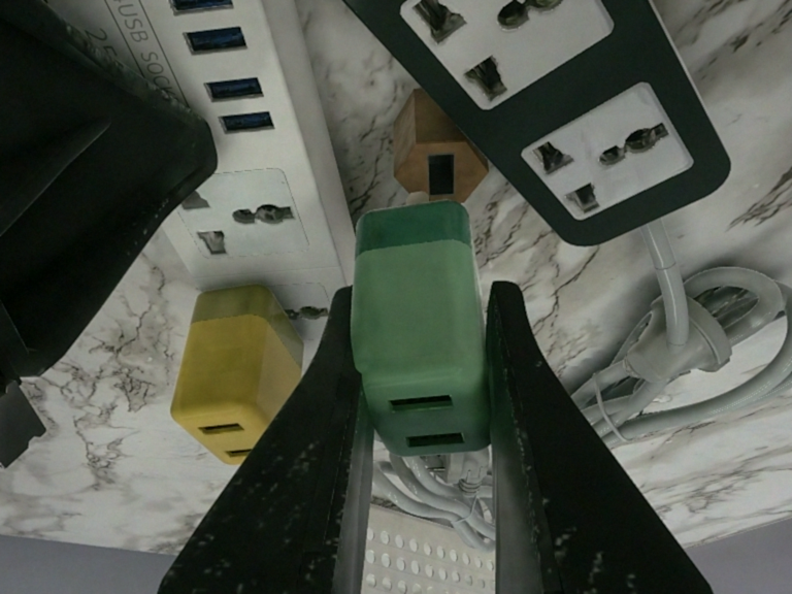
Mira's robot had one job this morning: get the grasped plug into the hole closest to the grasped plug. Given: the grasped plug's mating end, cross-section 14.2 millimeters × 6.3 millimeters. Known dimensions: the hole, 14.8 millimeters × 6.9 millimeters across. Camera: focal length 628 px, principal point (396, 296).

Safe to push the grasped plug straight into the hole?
Not yet. Turn the grasped plug 8° clockwise, as seen from its tail end. Shift the grasped plug 5.8 mm right. Then slide it straight in.

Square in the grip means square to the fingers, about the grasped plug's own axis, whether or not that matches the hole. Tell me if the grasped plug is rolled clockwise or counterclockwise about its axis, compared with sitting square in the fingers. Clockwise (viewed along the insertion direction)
counterclockwise

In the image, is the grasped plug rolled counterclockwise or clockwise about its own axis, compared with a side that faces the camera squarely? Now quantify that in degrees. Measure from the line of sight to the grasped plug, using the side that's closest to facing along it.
counterclockwise, 9°
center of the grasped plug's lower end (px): (421, 210)
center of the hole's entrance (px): (441, 175)
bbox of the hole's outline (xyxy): [428, 154, 453, 195]
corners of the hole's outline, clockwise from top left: (428, 155), (453, 154), (453, 193), (429, 195)
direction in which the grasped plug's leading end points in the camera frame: [0.00, -0.81, 0.59]
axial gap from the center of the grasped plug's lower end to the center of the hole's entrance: 13.0 mm
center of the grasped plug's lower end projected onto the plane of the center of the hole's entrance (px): (420, 176)
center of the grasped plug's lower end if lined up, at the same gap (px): (443, 208)
